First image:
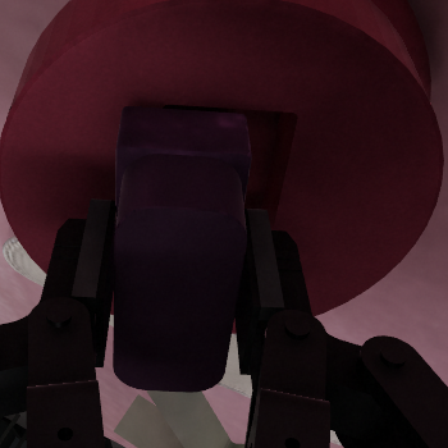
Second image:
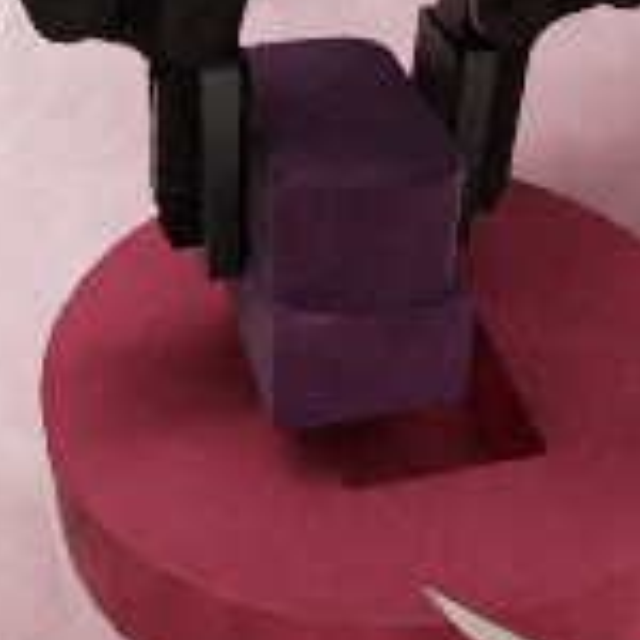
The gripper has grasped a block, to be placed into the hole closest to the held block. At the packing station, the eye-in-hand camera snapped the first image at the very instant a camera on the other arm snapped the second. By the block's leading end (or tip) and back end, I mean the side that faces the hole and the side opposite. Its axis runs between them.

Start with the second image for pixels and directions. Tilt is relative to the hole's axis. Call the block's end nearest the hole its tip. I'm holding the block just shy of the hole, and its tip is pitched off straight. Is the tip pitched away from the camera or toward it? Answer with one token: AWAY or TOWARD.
TOWARD

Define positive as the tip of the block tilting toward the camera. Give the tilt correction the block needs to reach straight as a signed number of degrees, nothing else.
-6

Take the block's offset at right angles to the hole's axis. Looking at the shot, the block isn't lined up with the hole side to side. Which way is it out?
Left

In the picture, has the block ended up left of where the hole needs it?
Yes

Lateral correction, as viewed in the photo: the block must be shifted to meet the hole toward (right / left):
Right

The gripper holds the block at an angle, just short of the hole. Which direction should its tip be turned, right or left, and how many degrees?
Left, 2 degrees

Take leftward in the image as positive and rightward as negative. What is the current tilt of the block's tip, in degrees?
-2°

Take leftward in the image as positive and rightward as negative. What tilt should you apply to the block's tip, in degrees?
2°
